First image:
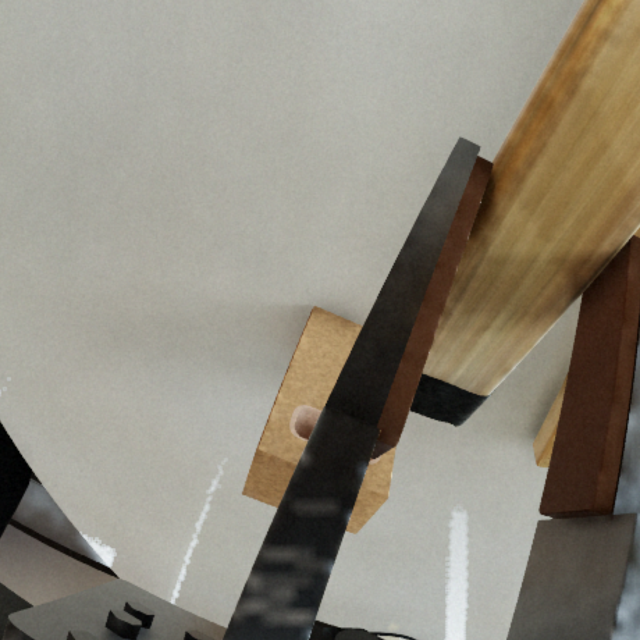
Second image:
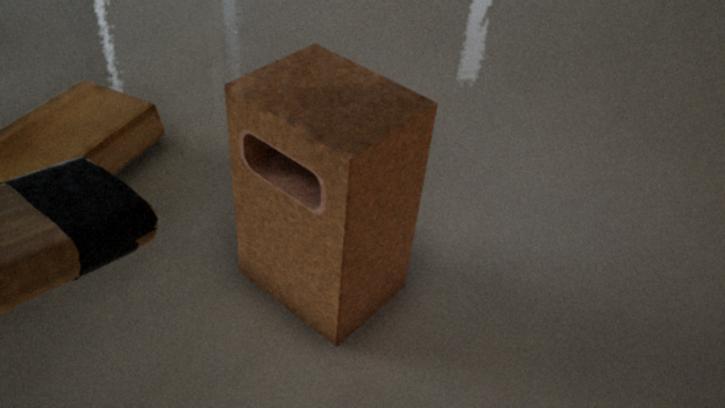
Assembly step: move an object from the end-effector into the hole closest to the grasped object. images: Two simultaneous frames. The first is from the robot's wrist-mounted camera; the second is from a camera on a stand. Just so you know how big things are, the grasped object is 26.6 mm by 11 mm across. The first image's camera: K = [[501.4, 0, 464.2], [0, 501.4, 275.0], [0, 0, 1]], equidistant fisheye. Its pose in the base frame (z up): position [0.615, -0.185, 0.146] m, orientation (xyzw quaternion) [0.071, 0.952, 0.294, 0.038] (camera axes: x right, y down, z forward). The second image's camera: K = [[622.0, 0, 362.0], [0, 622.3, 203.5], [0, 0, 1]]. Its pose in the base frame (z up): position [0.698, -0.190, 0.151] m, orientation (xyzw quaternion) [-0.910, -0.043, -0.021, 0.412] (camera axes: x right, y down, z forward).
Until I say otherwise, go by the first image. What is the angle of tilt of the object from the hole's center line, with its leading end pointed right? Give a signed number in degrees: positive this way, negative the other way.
1
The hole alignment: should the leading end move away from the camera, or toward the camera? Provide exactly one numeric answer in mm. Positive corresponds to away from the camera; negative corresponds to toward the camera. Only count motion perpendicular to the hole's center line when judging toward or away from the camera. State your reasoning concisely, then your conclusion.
The first image: leading end at (420, 398), hole at (337, 434)
The second image: leading end at (120, 196), hole at (280, 171)
Let g be the gap along the axis, d the offset away from the first image's camera, and s the offset to the right in the first image
s ≈ 14.3 mm
In the first image it looks 19.2 mm out along the axis: 0.59 g + 0.81 d - 0.06 s = 19.2
In the second image it looks 32.7 mm out along the axis: 0.84 g + 0.48 d + 0.23 s = 32.7
Solving: g = 35.7 mm, d = -1.3 mm
So: 1.3
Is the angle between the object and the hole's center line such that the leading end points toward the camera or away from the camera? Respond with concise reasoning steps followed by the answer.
If it were straight, the object would be seen about 45° from end-on
It's seen about 33° from end-on
Its rear end leans 45 - 33 = 12° toward the camera, so its leading end points away from the camera
So: away
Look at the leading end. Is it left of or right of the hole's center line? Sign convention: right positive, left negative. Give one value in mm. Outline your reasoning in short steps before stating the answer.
Leading end at (420, 398), hole at (337, 434)
Gap along the axis ≈ 35.5 mm
Pushed straight in, it lands at (374, 461)
Its miss has a component of 45.7 px right
Scale that way ≈ 3.2 px/mm
Offset = 45.7 / 3.2 = 14.3 mm
So: 14.3
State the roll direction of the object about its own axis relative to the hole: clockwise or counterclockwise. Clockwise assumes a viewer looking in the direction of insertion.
clockwise
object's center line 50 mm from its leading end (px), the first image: (505, 280)
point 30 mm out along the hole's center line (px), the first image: (369, 378)
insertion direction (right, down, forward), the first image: [-0.46, 0.72, 0.51]
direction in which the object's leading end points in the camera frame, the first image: [-0.39, 0.63, 0.67]
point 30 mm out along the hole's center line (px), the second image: (182, 230)
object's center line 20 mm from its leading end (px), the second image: (33, 231)
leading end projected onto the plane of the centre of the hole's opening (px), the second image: (243, 132)
